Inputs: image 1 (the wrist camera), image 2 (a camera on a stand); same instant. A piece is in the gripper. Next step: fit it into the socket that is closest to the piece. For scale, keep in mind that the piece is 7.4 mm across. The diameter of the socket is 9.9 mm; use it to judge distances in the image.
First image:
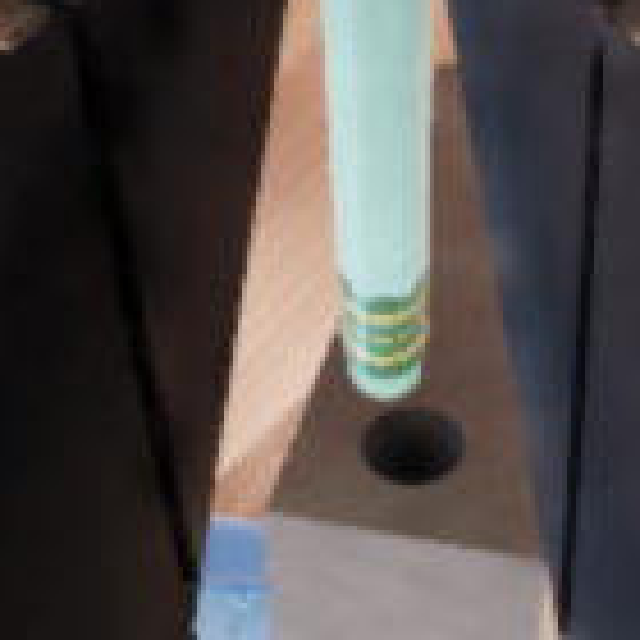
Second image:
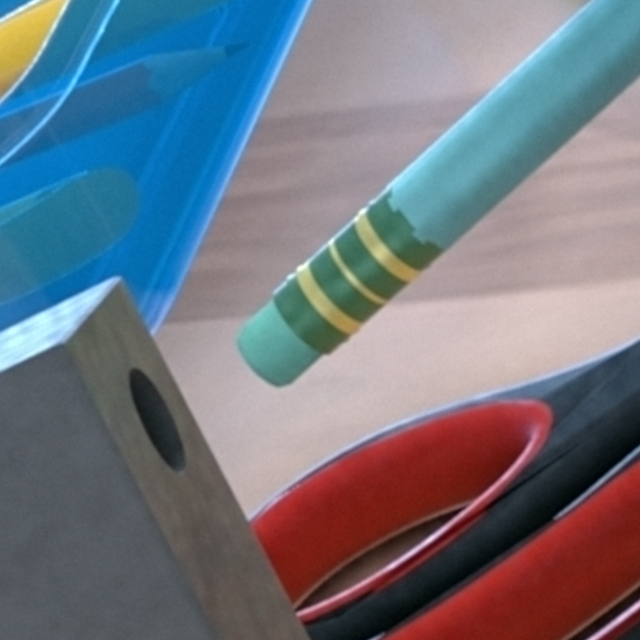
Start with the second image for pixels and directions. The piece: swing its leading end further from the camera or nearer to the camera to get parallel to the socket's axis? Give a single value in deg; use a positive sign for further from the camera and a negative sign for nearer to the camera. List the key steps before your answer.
If it were straight, the piece would be seen about 76° from end-on
It's seen about 70° from end-on
Its rear end leans 76 - 70 = 6° nearer to the camera, so its leading end points further from the camera
=> -6
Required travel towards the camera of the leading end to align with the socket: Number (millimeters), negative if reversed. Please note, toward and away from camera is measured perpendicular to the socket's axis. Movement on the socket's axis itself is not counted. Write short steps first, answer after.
The second image: leading end at [257, 363], socket at [157, 420]
The first image: leading end at [385, 372], socket at [412, 445]
Let g be the gap along the axis, d the offset away from the second image's camera, and s the offset downward in the second image
s ≈ -0.7 mm
In the second image it looks 9.8 mm out along the axis: 0.96 g + 0.27 d = 9.8
In the first image it looks -2.5 mm across the axis (right is positive): -0.93 d + 0.36 s = -2.5
Solving: g = 9.5 mm, d = 2.4 mm
=> +2.4
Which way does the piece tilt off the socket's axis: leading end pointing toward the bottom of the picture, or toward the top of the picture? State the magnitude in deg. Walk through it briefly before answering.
Leading end at [257, 363]
30 mm back along its center line: [511, 134]
If it were straight, that would be at [573, 214]
The difference has a component of 98.4 px toward the top of the picture
At about 12.04 px/mm, that's 98.4 / 12.04 = 8.2 mm
Its rear end leans asin(8.2 / 30) = 16° that way, so its leading end points toward the bottom of the picture
=> 16° down
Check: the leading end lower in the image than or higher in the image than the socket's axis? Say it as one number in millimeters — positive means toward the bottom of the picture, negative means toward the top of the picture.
-0.7
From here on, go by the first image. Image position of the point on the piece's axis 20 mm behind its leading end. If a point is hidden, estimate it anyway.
[382, 257]
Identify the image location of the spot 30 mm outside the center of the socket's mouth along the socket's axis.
[412, 199]
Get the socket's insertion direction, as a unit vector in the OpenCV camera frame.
[-0.01, 0.85, 0.52]
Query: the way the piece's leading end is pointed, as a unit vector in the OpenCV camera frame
[-0.01, 0.66, 0.75]
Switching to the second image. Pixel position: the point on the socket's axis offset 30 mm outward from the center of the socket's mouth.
[471, 271]
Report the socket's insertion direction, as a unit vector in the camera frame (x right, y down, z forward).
[-0.88, 0.41, 0.25]
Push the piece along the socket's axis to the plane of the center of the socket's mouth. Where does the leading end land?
[160, 409]
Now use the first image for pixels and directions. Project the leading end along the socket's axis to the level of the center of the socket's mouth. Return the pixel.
[386, 443]
